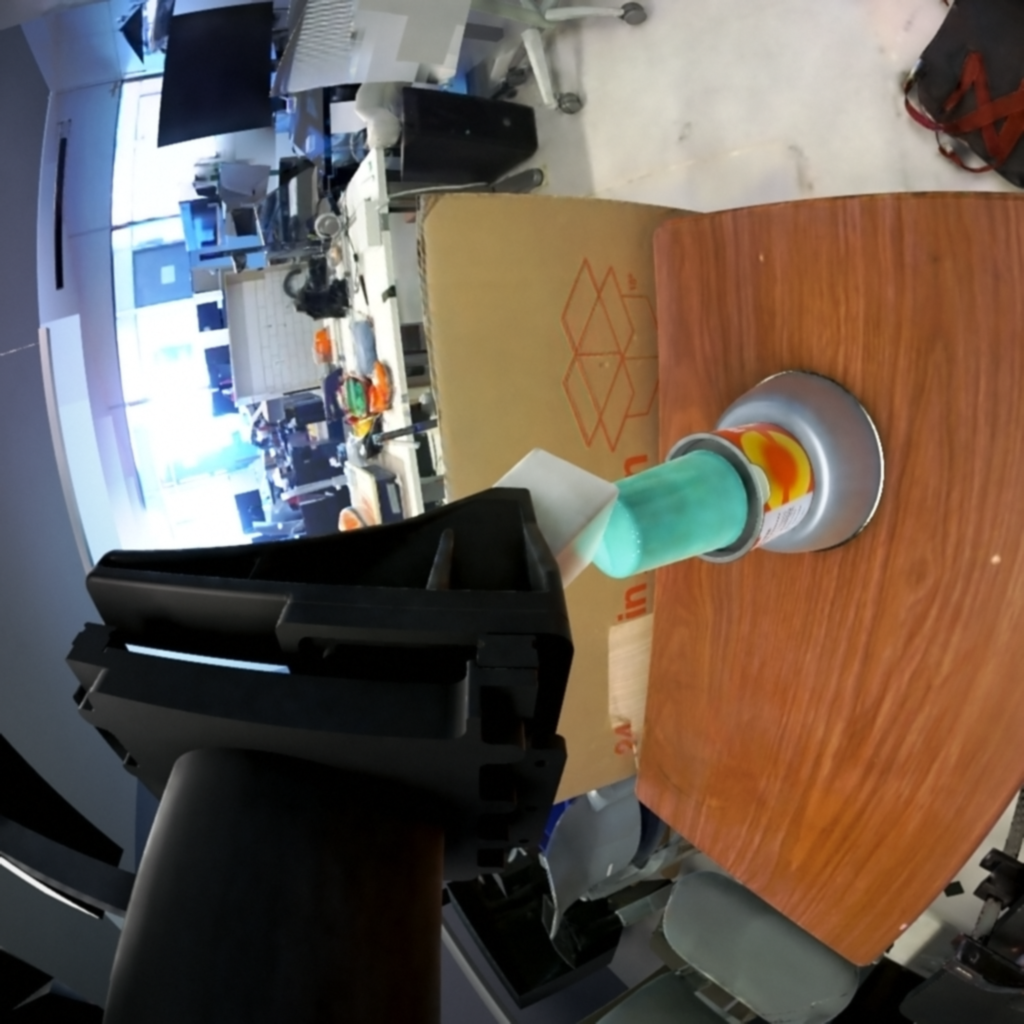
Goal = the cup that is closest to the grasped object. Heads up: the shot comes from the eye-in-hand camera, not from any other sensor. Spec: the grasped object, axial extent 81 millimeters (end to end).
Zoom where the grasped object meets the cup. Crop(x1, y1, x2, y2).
crop(440, 320, 730, 610)
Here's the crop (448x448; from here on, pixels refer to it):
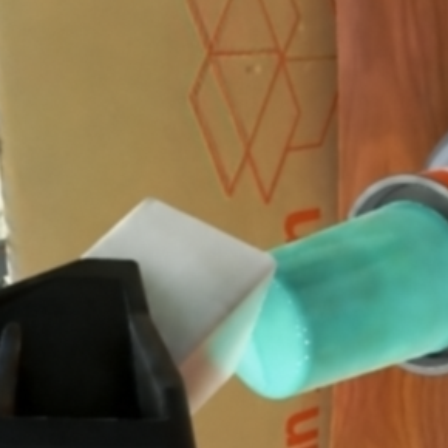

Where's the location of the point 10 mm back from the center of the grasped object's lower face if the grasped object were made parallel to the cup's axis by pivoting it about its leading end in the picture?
(159, 294)

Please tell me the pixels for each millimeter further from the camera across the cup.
2.3

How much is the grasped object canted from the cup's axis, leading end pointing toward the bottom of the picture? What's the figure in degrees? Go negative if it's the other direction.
-18

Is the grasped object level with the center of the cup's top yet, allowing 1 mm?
No

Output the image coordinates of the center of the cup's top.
(257, 331)

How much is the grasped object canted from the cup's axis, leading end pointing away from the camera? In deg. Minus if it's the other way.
20

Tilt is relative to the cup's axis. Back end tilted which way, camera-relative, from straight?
Toward the camera.

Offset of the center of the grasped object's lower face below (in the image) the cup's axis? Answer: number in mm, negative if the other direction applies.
-16

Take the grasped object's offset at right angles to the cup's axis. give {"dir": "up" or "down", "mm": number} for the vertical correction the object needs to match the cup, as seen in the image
{"dir": "down", "mm": 16}

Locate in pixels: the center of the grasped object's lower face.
(193, 285)

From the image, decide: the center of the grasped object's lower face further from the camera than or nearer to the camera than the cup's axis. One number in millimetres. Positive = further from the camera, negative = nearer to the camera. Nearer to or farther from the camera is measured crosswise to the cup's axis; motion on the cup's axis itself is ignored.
-9

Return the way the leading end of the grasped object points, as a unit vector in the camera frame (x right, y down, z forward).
[0.52, -0.44, 0.73]

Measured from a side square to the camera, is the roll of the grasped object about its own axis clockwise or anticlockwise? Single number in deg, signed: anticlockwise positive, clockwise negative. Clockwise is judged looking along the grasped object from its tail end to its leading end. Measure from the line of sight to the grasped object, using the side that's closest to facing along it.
23

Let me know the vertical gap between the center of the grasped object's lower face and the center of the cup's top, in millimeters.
22
